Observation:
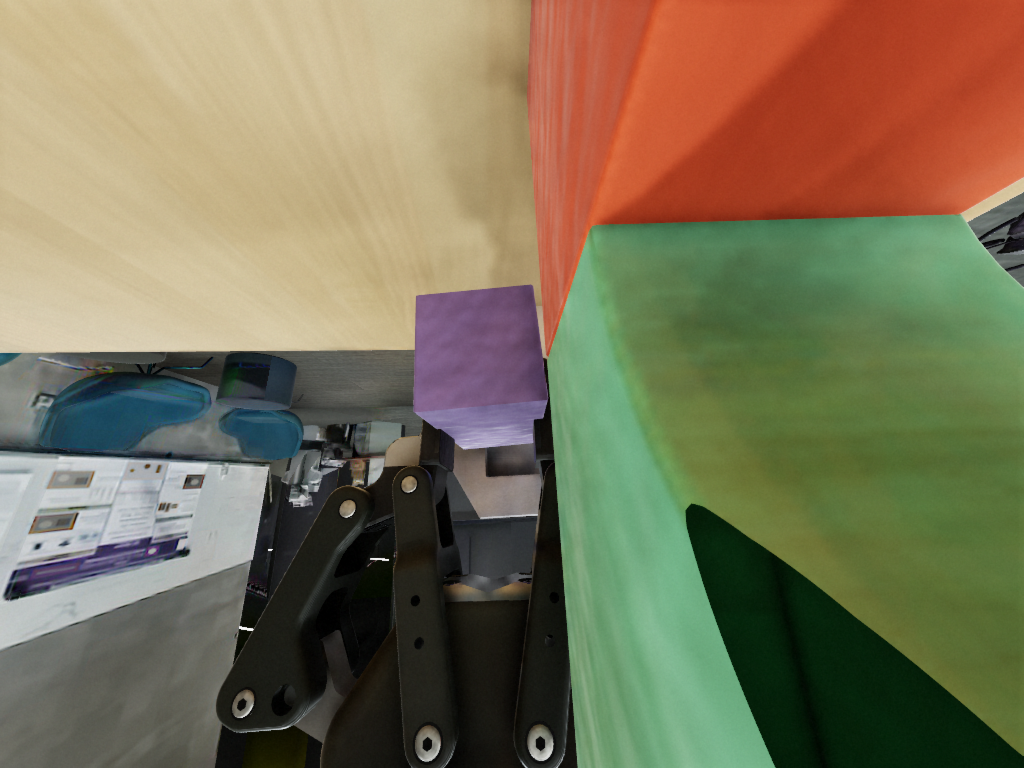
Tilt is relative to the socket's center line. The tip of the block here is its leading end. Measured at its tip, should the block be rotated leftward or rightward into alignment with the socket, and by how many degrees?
Leftward, 2°

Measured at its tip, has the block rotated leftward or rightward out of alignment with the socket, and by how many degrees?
Rightward, 2°

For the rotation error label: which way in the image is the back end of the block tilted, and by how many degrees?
Left, 2°

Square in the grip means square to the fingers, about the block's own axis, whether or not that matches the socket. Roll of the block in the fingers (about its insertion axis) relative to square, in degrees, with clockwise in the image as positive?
-3°

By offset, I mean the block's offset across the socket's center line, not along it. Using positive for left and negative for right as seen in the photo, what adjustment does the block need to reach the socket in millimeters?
-12 mm

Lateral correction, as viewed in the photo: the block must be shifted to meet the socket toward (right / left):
Right

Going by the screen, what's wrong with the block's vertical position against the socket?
It's high

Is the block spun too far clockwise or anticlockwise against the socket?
anticlockwise

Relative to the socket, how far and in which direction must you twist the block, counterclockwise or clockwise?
Twist it 2° clockwise.

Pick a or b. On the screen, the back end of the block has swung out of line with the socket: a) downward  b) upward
b

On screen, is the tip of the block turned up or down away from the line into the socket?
down

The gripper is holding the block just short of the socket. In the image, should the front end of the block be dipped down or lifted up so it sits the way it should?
up
